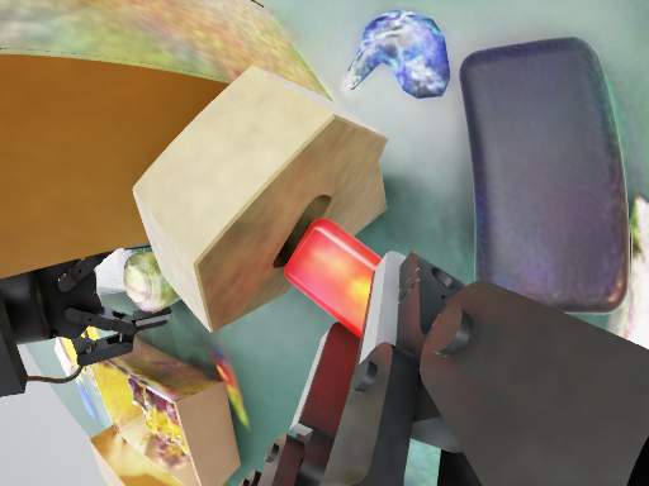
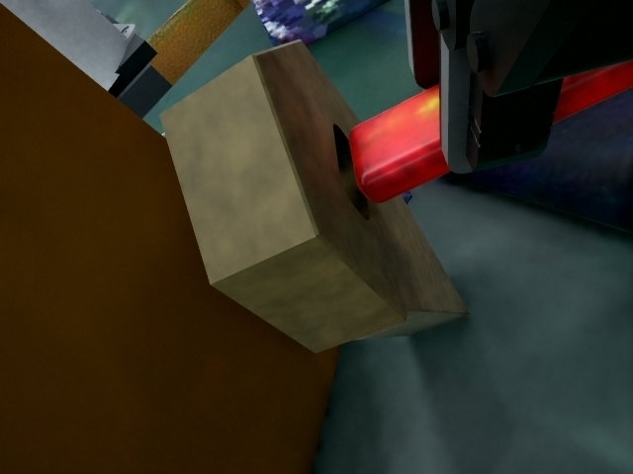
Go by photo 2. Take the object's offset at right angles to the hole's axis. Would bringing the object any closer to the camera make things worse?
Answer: Yes
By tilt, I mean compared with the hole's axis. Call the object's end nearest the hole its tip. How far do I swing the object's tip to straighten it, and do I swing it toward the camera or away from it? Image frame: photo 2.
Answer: 3°, away from the camera
